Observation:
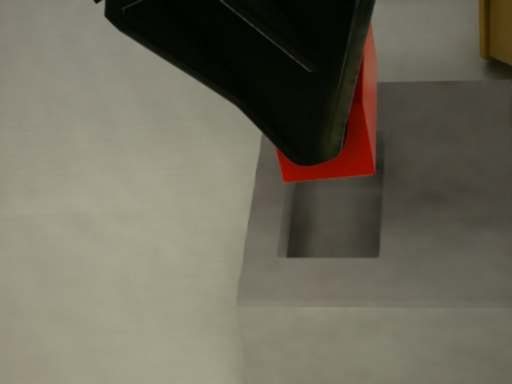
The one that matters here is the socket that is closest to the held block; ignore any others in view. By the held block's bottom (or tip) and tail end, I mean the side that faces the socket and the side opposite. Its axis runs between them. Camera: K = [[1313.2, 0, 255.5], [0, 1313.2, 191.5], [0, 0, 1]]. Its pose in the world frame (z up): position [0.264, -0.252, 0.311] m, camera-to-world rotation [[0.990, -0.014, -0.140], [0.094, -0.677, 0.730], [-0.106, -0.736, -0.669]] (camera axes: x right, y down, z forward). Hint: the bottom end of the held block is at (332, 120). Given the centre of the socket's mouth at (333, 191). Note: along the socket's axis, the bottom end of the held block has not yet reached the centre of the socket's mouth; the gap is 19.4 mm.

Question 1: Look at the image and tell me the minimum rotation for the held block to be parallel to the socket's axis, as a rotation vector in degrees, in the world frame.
[0, 5, 0]

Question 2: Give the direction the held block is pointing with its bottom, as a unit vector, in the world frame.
[0.09, 0.00, -1.00]

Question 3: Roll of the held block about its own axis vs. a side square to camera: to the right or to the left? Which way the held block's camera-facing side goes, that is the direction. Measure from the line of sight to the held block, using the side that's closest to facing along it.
Left

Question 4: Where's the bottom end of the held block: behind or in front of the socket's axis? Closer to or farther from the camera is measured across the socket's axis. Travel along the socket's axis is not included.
Behind

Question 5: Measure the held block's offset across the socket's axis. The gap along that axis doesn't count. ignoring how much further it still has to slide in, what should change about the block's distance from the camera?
make it closer

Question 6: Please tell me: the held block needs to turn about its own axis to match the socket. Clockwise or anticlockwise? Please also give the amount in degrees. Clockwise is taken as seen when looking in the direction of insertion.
1.4° clockwise

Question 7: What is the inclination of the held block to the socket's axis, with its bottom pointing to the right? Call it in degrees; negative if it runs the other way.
5.0

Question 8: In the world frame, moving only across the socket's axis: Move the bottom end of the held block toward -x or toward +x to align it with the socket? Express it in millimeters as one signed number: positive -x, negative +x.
0.7

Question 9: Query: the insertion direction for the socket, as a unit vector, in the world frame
[0.00, 0.00, -1.00]

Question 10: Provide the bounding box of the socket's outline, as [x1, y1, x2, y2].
[276, 131, 385, 257]

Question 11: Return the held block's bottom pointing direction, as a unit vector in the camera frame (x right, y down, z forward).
[0.19, 0.73, 0.65]

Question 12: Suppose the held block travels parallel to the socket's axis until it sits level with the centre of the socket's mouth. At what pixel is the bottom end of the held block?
(337, 172)
